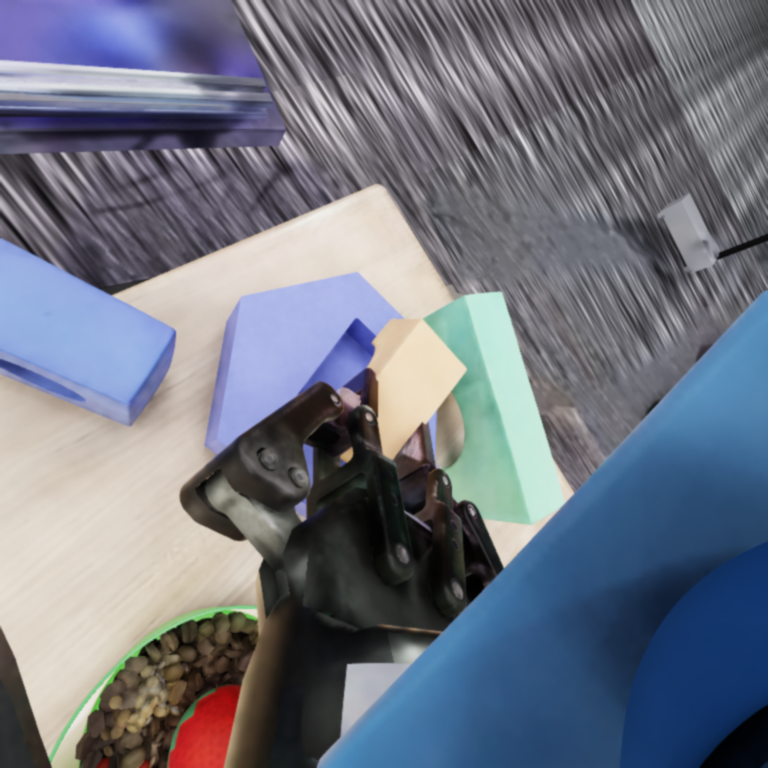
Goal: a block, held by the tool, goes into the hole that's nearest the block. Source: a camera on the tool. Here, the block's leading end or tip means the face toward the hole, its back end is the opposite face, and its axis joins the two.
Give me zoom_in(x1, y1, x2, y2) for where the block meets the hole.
zoom_in(210, 280, 480, 550)
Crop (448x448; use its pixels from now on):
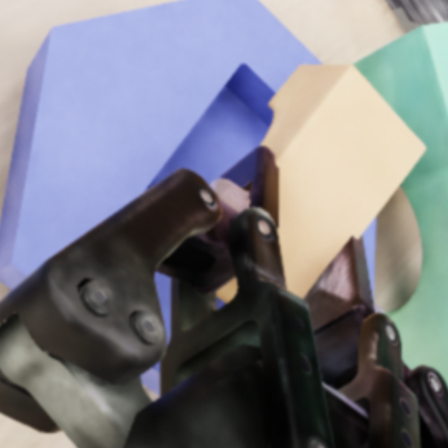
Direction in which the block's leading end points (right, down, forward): [-0.40, -0.14, 0.91]
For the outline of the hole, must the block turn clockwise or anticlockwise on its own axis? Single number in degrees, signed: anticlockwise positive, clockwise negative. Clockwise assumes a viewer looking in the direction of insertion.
-2
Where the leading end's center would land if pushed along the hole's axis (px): (249,189)
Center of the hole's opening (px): (227,179)
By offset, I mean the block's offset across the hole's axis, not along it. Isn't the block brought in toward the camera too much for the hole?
No
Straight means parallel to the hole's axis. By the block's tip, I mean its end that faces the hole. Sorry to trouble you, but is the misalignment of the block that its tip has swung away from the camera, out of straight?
Yes
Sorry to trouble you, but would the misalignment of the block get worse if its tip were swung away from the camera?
Yes
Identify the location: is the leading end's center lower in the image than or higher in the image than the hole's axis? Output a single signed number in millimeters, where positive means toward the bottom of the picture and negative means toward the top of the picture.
6.5
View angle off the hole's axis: 28 degrees
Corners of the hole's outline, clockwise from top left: (242,61), (322,136), (211,310), (111,231)
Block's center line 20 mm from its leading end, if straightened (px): (299,171)
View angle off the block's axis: 24 degrees
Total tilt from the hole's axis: 21 degrees
